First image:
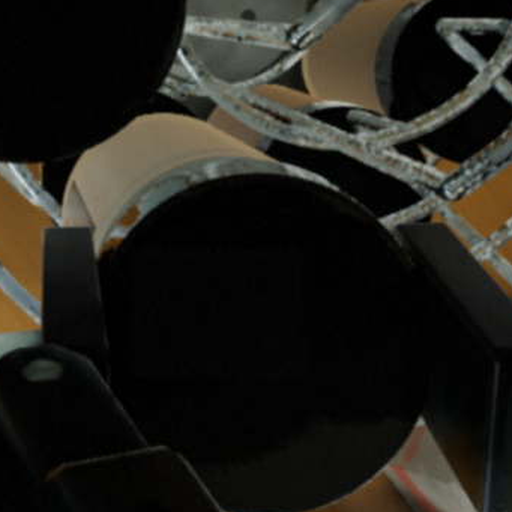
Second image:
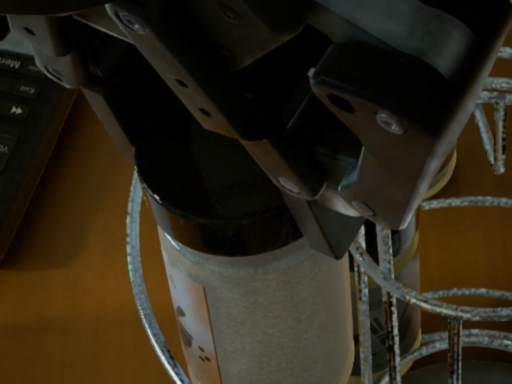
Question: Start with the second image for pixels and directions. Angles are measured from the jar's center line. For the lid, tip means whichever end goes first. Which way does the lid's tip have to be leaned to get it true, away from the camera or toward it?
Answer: Away
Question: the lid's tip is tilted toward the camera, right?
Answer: yes
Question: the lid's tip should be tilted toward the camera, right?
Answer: no
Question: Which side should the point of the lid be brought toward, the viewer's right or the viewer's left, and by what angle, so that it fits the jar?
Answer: The viewer's left, 3°
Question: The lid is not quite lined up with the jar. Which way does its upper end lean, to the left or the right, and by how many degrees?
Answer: To the left, 3°
